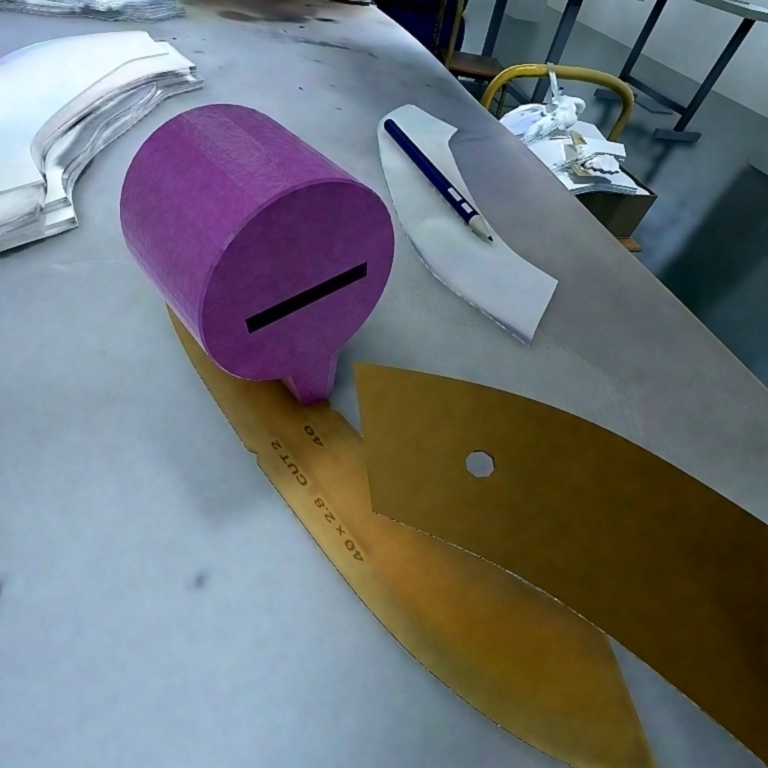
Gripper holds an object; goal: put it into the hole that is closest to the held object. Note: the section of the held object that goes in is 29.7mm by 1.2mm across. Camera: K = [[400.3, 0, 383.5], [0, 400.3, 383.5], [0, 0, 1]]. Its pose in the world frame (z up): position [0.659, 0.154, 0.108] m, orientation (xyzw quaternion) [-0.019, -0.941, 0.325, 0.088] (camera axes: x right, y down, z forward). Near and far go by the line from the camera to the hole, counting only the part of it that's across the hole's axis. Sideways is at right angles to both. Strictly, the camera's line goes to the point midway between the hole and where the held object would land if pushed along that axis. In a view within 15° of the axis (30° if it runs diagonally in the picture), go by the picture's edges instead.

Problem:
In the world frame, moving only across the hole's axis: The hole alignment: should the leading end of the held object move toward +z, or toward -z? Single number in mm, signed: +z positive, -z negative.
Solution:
-1.6
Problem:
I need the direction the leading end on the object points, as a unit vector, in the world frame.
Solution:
[0.60, -0.80, 0.02]
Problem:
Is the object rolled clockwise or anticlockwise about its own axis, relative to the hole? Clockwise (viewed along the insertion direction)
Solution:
Anticlockwise
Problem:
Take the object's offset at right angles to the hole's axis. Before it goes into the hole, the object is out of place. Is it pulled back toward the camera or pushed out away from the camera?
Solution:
Pulled back
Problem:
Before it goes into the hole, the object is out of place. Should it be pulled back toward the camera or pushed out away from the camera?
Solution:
Pushed out
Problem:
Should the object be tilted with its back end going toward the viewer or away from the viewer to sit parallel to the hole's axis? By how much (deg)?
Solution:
Toward, 1.2 deg
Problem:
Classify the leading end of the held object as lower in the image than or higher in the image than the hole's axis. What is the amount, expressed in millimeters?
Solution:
Lower, 3.9 mm
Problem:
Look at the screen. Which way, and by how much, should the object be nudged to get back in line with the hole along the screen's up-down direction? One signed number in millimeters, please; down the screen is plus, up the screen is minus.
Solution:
-3.9 mm
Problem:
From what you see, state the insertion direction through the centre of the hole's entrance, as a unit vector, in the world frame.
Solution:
[0.59, -0.81, 0.00]
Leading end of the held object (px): [353, 362]
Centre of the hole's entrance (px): [311, 295]
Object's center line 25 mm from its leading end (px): [444, 452]
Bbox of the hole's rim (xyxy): [245, 261, 367, 334]
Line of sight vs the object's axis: 63.2 deg
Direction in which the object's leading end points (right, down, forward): [-0.66, -0.65, 0.37]
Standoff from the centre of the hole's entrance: 22.2 mm
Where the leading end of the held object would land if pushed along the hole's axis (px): [289, 298]
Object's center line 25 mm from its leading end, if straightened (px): [443, 452]
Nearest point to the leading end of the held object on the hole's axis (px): [374, 355]
